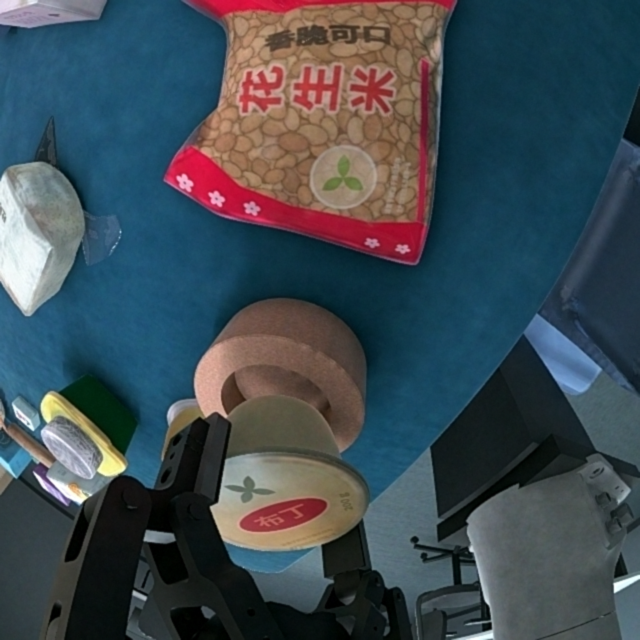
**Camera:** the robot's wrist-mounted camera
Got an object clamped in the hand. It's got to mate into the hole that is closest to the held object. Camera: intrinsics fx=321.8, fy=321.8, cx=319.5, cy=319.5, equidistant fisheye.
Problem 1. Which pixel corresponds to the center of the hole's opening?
(274, 410)

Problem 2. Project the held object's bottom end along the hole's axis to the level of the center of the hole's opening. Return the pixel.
(281, 415)

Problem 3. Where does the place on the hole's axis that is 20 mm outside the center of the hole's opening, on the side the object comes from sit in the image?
(265, 437)

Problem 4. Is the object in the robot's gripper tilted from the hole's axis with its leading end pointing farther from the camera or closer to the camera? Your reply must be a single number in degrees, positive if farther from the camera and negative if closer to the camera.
9

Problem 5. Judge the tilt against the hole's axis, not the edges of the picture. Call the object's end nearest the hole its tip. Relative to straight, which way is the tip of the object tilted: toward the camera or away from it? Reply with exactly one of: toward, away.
away

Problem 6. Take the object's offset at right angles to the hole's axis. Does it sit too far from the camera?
Yes.

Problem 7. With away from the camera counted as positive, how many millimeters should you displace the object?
-2.2 mm

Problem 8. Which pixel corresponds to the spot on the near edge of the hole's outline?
(288, 369)

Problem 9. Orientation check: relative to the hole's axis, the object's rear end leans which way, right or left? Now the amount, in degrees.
Right, 12°

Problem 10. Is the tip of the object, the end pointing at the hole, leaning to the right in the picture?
No

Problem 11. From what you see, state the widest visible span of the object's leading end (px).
101 px

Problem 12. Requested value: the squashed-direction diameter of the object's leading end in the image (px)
73 px

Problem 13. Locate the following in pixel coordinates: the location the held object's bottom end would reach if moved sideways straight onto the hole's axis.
(268, 428)

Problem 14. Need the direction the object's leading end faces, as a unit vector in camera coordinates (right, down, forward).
[-0.12, -0.40, 0.91]

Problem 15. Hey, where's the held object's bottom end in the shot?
(275, 433)
